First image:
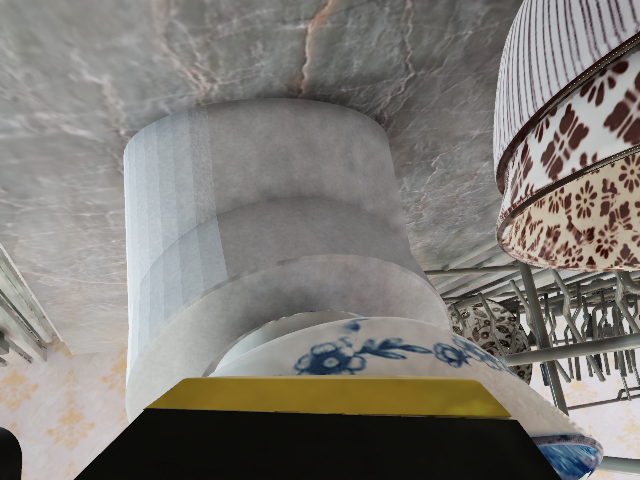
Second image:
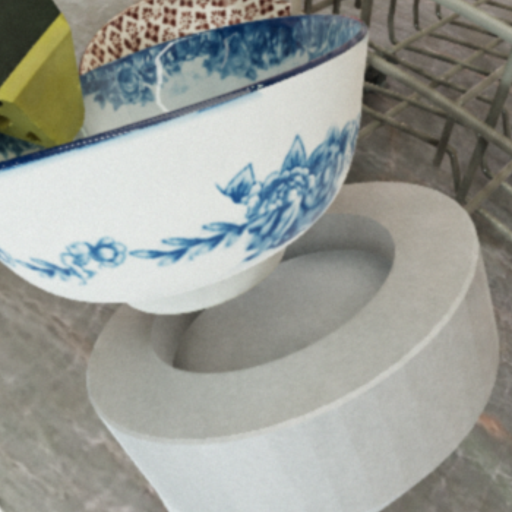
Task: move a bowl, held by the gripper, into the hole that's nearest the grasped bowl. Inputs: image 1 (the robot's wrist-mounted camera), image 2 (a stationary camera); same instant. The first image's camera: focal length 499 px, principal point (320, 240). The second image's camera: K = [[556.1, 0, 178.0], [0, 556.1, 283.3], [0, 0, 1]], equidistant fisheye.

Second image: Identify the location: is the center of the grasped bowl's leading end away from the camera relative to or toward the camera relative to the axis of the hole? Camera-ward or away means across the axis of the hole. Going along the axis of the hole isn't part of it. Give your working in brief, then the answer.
The second image: leading end at (202, 263), hole at (267, 282)
The first image: leading end at (294, 362), hole at (301, 387)
Let g be the gap along the axis, d the offset away from the second image's camera, and s the offset to the right in the second image
s ≈ -13.7 mm
In the second image it looks 12.7 mm out along the axis: 0.89 g + 0.45 d + 0.02 s = 12.7
In the first image it looks -7.4 mm out along the axis: 0.81 g - 0.45 d + 0.38 s = -7.4
Solving: g = 6.3 mm, d = 16.3 mm
So: away
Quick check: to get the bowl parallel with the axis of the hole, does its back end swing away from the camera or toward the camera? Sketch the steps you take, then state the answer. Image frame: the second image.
If it were straight, the bowl would be seen about 68° from end-on
It's seen about 62° from end-on
Its back end leans 68 - 62 = 6° toward the camera, so its leading end points away from the camera
So: away
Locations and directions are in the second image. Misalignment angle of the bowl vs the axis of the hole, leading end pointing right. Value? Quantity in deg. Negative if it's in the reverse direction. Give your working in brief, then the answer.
Leading end at (202, 263)
50 mm back along its center line: (142, 97)
If it were straight, that would be at (118, 106)
The difference has a component of 26.5 px right
At about 3.92 px/mm, that's 26.5 / 3.92 = 6.8 mm
Its back end leans asin(6.8 / 50) = 8° that way, so its leading end points left
So: -8
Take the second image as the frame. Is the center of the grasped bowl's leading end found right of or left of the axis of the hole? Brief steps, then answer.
Leading end at (202, 263), hole at (267, 282)
Gap along the axis ≈ 6.4 mm
Pushed straight in, it lands at (211, 281)
Its miss has a component of 49.7 px left
Scale that way ≈ 3.63 px/mm
Offset = 49.7 / 3.63 = 13.7 mm
So: left
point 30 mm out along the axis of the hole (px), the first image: (325, 471)
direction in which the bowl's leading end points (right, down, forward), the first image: [-0.32, -0.68, 0.66]
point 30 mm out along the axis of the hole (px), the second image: (219, 182)
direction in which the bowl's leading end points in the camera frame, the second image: [0.31, 0.82, 0.48]
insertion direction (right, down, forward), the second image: [0.45, 0.80, 0.39]
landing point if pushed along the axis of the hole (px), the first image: (290, 346)
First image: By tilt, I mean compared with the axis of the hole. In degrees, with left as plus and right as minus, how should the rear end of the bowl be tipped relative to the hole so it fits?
+2°
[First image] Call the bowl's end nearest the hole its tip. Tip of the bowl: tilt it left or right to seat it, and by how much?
Right by 2°
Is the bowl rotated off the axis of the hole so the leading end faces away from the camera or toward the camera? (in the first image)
toward
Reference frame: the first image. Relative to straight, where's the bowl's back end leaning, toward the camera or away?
It's leaning away from the camera.
